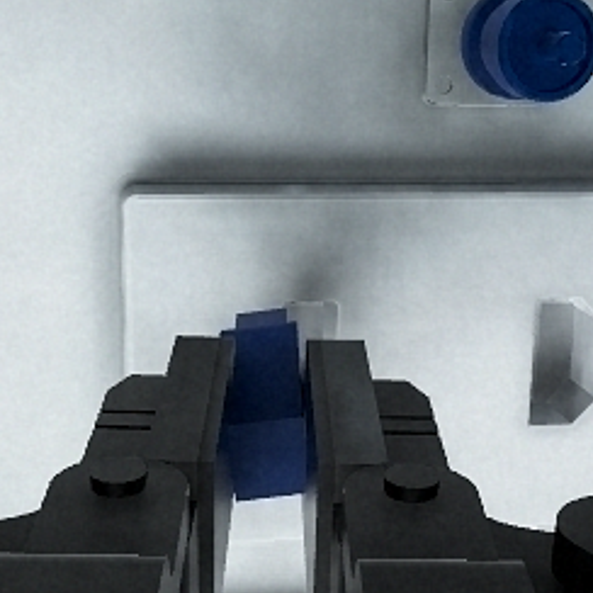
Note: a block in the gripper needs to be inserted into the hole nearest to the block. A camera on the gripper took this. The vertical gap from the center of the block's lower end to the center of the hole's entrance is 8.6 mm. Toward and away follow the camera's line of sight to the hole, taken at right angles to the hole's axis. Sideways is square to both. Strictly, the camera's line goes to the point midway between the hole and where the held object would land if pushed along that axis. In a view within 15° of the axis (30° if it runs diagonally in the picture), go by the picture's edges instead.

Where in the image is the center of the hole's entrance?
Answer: (309, 371)
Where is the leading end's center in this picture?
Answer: (271, 375)
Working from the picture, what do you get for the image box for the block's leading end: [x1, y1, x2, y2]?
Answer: [236, 307, 304, 441]
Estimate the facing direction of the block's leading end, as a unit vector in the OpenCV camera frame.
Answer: [-0.04, -0.39, 0.92]
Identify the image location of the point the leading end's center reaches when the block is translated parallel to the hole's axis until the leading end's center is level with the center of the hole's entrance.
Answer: (261, 359)
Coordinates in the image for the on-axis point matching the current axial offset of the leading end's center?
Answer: (320, 389)
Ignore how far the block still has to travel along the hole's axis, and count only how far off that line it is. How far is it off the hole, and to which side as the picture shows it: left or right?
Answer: 4.7 mm to the left
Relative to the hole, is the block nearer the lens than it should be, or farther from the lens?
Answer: Nearer
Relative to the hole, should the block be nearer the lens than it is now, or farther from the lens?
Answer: Farther
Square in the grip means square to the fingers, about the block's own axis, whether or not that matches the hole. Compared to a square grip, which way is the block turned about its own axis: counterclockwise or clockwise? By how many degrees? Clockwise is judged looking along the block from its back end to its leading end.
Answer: counterclockwise, 9 degrees
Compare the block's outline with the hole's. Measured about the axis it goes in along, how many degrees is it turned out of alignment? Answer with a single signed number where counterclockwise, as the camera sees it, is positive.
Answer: +9 degrees
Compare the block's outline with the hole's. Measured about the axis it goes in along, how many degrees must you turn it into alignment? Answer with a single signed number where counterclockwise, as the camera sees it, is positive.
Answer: -9 degrees
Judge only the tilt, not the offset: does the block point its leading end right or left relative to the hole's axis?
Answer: right
